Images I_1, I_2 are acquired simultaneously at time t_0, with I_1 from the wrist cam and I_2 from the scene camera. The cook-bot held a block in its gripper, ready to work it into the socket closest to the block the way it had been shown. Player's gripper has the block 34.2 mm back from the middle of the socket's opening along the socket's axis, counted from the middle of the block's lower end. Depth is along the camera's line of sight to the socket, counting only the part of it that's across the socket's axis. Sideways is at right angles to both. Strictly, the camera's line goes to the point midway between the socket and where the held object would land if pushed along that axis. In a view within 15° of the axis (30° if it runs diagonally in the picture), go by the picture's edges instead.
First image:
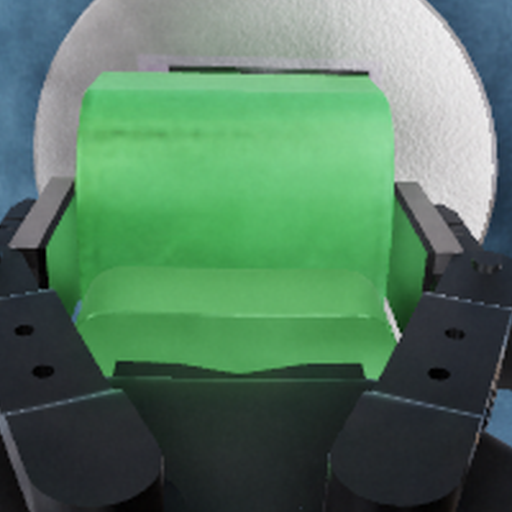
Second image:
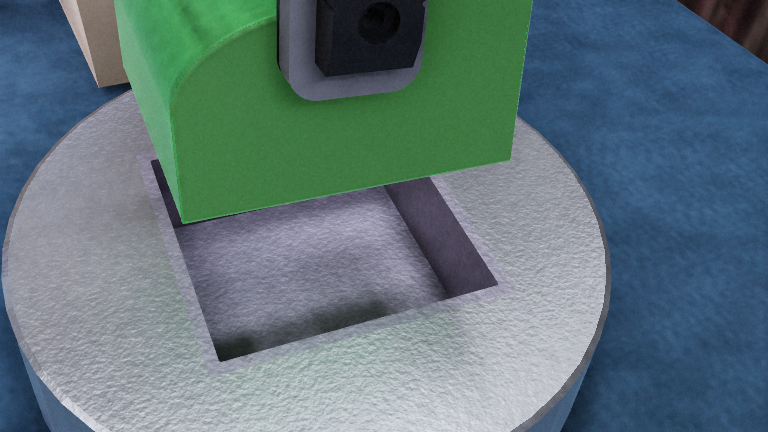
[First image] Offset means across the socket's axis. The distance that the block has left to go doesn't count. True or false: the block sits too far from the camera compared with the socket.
False

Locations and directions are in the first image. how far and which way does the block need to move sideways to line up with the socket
2.9 mm right

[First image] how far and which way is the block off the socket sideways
2.9 mm left

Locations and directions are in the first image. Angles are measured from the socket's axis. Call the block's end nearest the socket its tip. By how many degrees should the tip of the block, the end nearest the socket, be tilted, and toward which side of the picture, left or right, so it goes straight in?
9° to the right

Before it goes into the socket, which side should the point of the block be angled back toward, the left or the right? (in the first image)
It should be angled back toward the right.

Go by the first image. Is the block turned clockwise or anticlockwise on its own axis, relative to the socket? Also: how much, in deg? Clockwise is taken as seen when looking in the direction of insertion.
clockwise, 1°

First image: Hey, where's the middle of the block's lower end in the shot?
x=232, y=200

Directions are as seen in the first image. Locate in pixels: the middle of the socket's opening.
x=256, y=177

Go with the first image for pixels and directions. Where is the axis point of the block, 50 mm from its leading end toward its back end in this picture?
x=234, y=294

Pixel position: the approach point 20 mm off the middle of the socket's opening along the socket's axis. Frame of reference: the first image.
x=246, y=199

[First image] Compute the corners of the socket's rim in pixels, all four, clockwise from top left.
x=146, y=64, x=372, y=70, x=361, y=283, x=152, y=270

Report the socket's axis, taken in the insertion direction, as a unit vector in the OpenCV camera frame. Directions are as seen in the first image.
[0.16, -0.19, 0.97]

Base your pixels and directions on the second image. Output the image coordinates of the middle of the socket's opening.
x=316, y=219

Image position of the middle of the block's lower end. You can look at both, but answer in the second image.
x=303, y=111

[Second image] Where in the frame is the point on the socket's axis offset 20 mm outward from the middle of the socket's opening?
x=318, y=155

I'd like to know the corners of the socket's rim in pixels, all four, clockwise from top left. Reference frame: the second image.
x=149, y=160, x=388, y=113, x=499, y=284, x=219, y=362

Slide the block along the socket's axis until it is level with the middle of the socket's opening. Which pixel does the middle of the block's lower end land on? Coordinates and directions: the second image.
x=300, y=227

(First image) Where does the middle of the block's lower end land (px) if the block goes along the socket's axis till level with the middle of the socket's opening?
x=252, y=162
